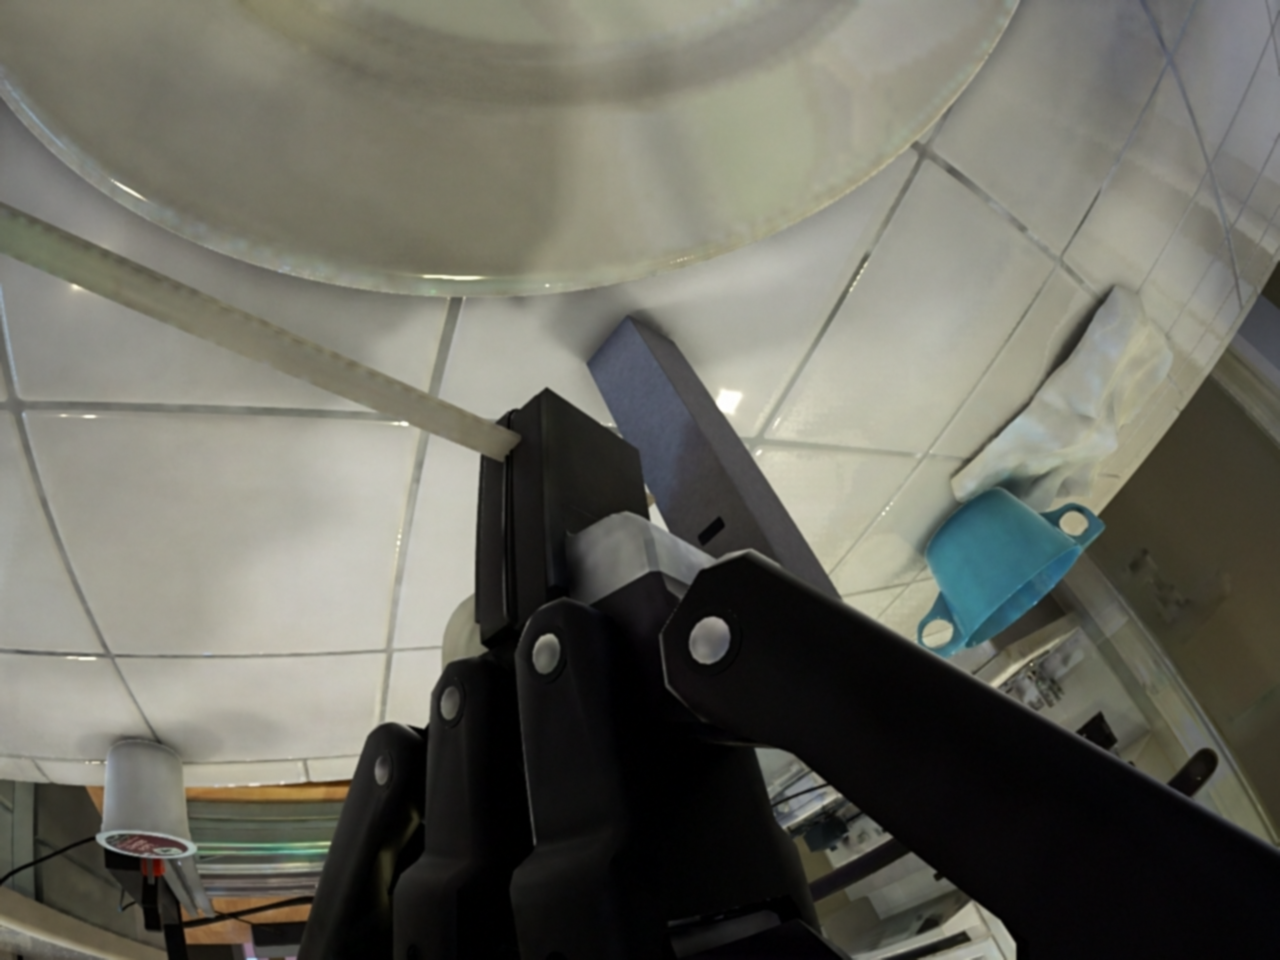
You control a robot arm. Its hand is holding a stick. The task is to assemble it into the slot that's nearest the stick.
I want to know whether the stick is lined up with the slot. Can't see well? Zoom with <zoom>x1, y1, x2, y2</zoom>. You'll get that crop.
<zoom>610, 450, 740, 580</zoom>
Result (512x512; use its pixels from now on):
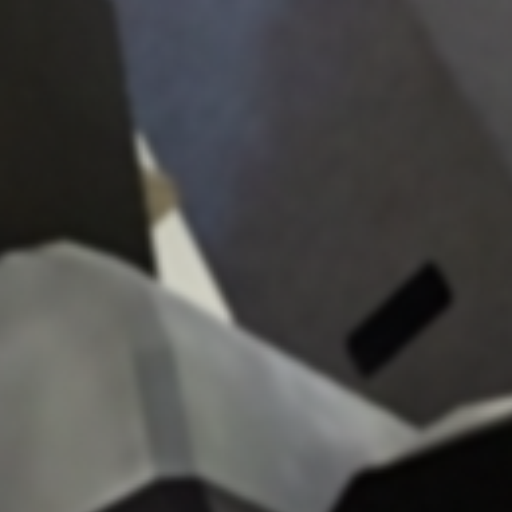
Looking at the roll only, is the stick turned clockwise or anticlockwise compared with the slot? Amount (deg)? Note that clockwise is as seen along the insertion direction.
2° anticlockwise
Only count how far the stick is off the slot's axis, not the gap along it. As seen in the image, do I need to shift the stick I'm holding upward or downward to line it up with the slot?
downward
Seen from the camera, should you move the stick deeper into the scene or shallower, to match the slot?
Shallower
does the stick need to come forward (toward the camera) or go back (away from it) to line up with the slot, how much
forward, 5.8 mm
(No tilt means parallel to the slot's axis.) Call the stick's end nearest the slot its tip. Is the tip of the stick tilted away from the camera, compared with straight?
Yes
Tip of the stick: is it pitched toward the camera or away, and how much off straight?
Away, 6°
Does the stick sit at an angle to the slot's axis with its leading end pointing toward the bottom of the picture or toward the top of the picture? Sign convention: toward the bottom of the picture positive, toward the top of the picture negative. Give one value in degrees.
3
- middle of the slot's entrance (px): (398, 320)
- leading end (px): (145, 221)
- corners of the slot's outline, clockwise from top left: (341, 341), (432, 256), (457, 299), (363, 384)
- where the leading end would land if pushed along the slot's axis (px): (317, 274)
